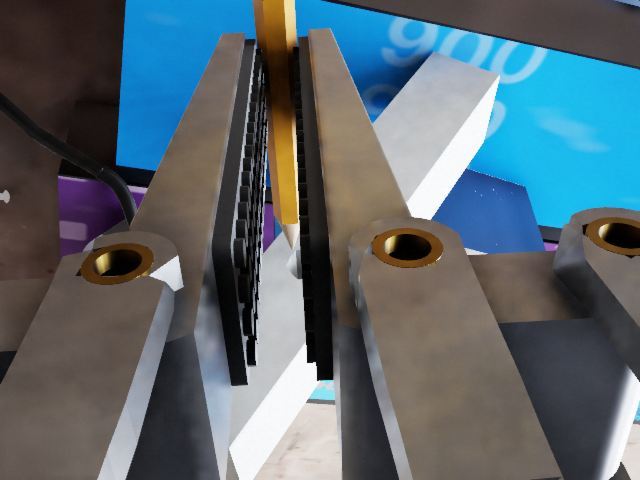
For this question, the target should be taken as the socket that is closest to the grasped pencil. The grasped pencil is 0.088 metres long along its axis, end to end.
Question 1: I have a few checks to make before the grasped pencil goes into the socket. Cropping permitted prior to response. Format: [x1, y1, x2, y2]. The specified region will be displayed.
[210, 120, 380, 290]
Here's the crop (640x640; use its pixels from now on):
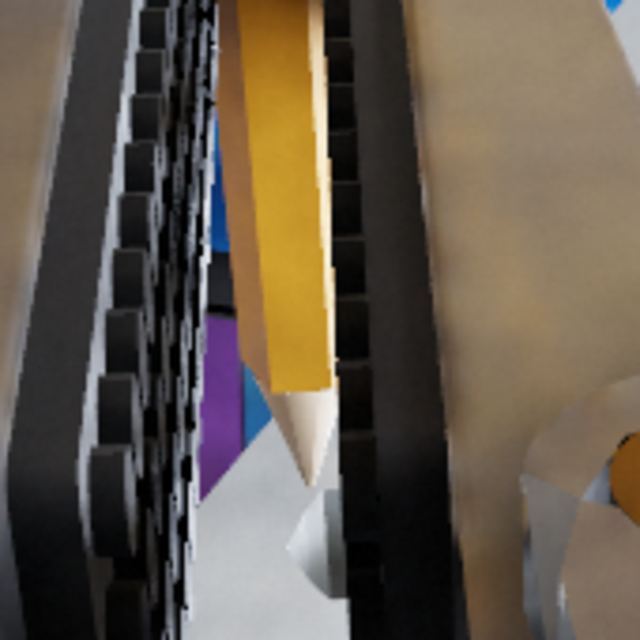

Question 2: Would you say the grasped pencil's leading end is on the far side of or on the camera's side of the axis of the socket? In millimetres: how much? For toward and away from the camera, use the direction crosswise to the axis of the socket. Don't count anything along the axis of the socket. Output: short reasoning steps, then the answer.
Leading end at [310, 484], socket at [364, 542]
Gap along the axis ≈ 2.1 mm
Pushed straight in, it lands at [311, 502]
Its miss has a component of 43.0 px away from the camera
Scale that way ≈ 12.09 px/mm
Offset = 43.0 / 12.09 = 3.6 mm
Final answer: far side, 3.6 mm

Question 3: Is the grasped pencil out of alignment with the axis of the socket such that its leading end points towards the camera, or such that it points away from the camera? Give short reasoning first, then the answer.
If it were straight, the grasped pencil would be seen about 37° from end-on
It's seen about 43° from end-on
Its rear end leans 43 - 37 = 6° away from the camera, so its leading end points towards the camera
Final answer: towards
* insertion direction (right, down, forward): [0.01, 0.60, 0.80]
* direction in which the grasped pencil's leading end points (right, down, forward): [0.02, 0.69, 0.72]
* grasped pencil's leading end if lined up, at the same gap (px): [363, 524]
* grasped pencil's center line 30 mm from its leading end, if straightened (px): [285, 175]
